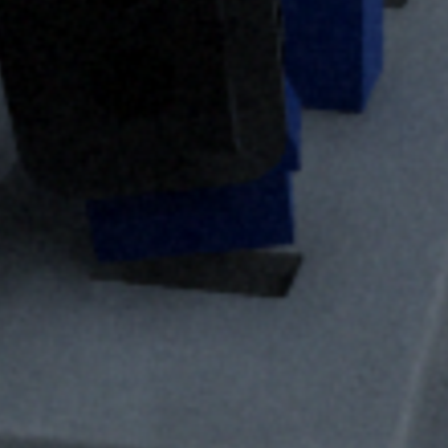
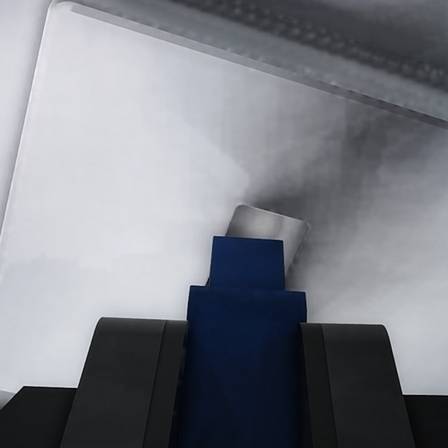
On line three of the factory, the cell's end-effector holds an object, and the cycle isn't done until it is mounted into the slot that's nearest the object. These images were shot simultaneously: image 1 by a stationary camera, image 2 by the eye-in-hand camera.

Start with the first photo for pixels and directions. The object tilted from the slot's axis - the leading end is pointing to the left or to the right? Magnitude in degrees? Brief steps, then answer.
Leading end at (199, 233)
10 mm back along its center line: (186, 148)
If it were straight, that would be at (193, 148)
The difference has a component of 7.4 px to the left
At about 11.03 px/mm, that's 7.4 / 11.03 = 0.7 mm
Its back end leans asin(0.7 / 10) = 4° that way, so its leading end points to the right
Answer: 4 deg right

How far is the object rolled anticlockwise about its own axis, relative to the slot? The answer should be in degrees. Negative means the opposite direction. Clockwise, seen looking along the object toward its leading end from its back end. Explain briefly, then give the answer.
Across its leading end, its midline runs from (100, 242) to (294, 225)
Matched to the slot, that would run from (106, 230) to (292, 237)
So it's rolled about 13° anticlockwise
Answer: 13

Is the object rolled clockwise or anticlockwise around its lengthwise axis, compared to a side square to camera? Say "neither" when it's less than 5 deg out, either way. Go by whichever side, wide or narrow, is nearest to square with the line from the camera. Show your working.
Across its leading end, its midline runs from (100, 242) to (294, 225)
Square to the camera, that would run from (100, 250) to (294, 217)
So it's rolled about 8° clockwise
Answer: Clockwise

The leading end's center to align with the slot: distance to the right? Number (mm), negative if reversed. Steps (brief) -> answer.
Leading end at (199, 233), slot at (197, 265)
Gap along the axis ≈ 3.9 mm
Pushed straight in, it lands at (201, 265)
Its miss has a component of 3.4 px to the right
Scale that way ≈ 10.5 px/mm
Offset = 3.4 / 10.5 = 0.3 mm
Answer: -0.3
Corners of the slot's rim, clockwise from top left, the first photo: (114, 235), (302, 252), (285, 297), (87, 279)
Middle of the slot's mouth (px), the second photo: (242, 285)
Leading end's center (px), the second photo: (241, 313)
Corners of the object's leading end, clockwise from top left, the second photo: (212, 235), (283, 240), (266, 382), (203, 379)
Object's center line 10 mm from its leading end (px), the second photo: (239, 386)
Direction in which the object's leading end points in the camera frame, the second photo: [-0.04, -0.49, 0.87]
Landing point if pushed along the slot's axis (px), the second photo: (242, 287)
